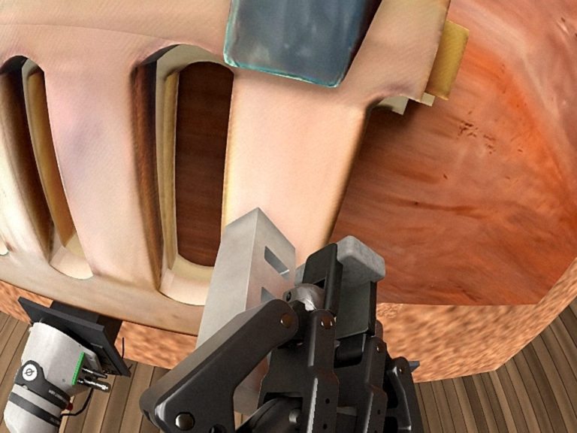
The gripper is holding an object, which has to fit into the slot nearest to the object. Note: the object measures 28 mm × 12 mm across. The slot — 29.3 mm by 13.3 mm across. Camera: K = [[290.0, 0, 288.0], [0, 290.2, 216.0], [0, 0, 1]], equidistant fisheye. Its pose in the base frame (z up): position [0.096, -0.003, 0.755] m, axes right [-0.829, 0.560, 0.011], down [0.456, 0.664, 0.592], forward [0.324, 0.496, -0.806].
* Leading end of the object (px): (311, 287)
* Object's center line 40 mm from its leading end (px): (366, 257)
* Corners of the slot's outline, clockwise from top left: (261, 285), (289, 309), (290, 327), (260, 303)
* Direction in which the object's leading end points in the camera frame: [-0.61, 0.50, 0.61]
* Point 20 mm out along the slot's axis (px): (304, 295)
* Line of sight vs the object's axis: 49°
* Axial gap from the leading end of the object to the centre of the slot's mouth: 25.8 mm
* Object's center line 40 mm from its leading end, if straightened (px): (376, 257)
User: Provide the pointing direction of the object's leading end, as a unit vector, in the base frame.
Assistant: [0.94, 0.29, -0.20]
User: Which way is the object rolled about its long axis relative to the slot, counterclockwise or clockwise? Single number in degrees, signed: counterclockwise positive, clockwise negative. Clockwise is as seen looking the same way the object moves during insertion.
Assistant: +1
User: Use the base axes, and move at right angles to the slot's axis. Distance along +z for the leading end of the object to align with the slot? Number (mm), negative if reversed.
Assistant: +1.8
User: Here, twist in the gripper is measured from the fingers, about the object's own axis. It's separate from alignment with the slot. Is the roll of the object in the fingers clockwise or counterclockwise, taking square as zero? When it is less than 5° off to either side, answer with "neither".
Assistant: neither
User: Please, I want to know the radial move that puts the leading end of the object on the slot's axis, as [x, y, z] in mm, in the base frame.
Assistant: [0.0, 1.9, 1.8]
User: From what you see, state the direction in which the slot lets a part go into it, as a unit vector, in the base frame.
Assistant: [1.00, 0.00, 0.00]
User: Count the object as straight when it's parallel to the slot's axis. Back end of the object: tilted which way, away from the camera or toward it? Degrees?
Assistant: Toward the camera, 20°
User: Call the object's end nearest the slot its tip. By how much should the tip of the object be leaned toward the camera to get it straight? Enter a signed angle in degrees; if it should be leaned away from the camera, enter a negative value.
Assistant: 20°
